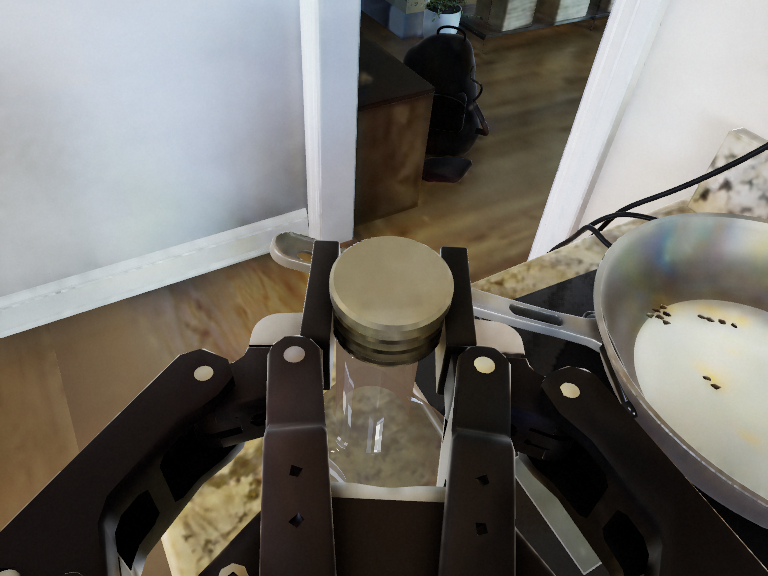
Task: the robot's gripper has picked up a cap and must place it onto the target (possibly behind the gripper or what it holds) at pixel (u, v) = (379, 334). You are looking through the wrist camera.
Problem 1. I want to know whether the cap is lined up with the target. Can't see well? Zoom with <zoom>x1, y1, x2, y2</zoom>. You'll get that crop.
<zoom>320, 260, 510, 450</zoom>
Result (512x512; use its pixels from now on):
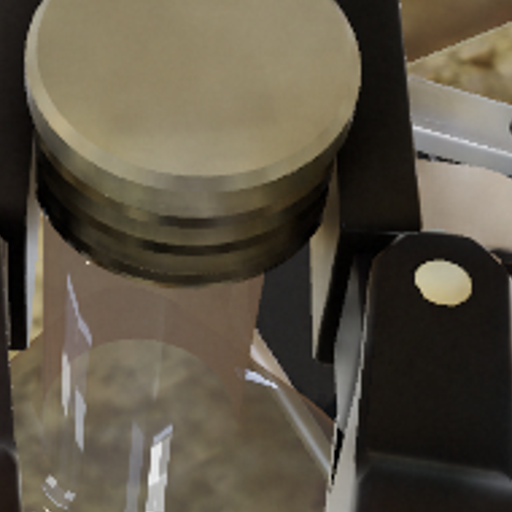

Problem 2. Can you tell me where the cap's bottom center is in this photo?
(183, 157)

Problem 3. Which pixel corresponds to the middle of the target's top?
(159, 199)

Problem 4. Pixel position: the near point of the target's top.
(149, 294)

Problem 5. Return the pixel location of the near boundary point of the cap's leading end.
(170, 289)

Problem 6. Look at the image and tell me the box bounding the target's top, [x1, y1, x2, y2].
[43, 115, 275, 293]

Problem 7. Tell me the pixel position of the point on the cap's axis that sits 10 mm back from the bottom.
(189, 95)

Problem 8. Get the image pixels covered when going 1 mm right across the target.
9.3

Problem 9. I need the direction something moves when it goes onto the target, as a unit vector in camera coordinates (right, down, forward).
[-0.07, 0.70, 0.71]

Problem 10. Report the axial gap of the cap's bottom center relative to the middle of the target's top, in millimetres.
11.4

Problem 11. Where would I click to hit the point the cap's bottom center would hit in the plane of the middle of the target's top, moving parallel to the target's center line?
(175, 229)

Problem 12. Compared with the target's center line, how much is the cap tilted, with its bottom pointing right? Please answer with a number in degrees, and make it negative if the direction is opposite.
0

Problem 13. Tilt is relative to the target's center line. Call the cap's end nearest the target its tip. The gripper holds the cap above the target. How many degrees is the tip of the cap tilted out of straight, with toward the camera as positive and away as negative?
-5°

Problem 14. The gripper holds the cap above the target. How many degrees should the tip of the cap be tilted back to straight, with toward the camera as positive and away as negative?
+5°

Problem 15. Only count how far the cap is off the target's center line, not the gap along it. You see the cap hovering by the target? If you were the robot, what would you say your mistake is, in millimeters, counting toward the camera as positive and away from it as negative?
+3.8 mm

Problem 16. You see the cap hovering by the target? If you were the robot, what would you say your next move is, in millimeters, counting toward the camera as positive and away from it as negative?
-3.8 mm

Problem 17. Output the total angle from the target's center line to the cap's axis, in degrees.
5
